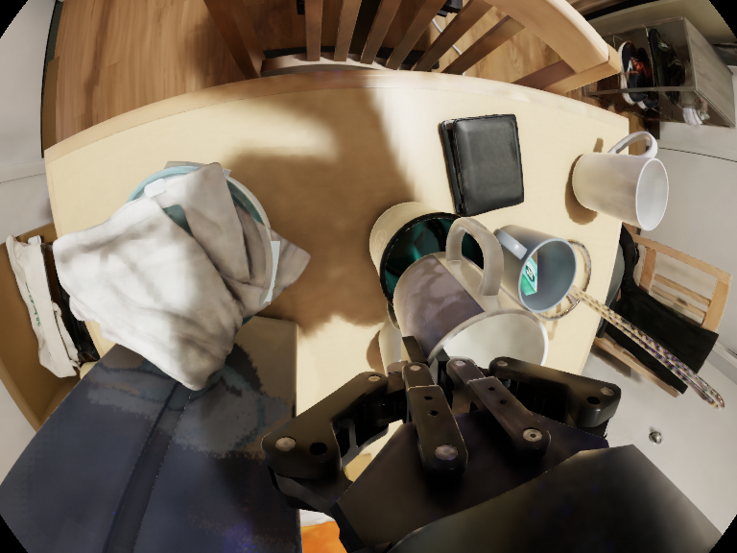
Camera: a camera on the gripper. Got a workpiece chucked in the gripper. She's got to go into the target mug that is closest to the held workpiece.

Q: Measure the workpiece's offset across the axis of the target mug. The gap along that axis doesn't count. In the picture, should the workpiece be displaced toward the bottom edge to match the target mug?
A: No

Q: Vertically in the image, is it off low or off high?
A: Low

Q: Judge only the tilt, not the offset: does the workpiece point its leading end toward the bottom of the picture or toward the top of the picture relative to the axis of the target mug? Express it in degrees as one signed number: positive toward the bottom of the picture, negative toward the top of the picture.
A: -1

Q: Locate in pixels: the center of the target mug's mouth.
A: [437, 270]

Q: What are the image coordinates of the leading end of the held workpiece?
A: [439, 296]

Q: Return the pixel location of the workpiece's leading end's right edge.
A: [482, 294]

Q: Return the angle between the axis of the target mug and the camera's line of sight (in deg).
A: 30°

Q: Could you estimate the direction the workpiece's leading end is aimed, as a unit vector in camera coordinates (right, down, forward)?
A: [-0.09, -0.38, 0.92]

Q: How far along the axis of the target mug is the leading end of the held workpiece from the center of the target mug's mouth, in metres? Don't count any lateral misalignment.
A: 0.034 m

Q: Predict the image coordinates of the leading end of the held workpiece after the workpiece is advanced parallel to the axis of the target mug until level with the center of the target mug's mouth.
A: [426, 280]

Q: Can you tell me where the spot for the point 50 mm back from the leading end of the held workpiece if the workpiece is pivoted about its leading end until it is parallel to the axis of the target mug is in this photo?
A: [466, 329]
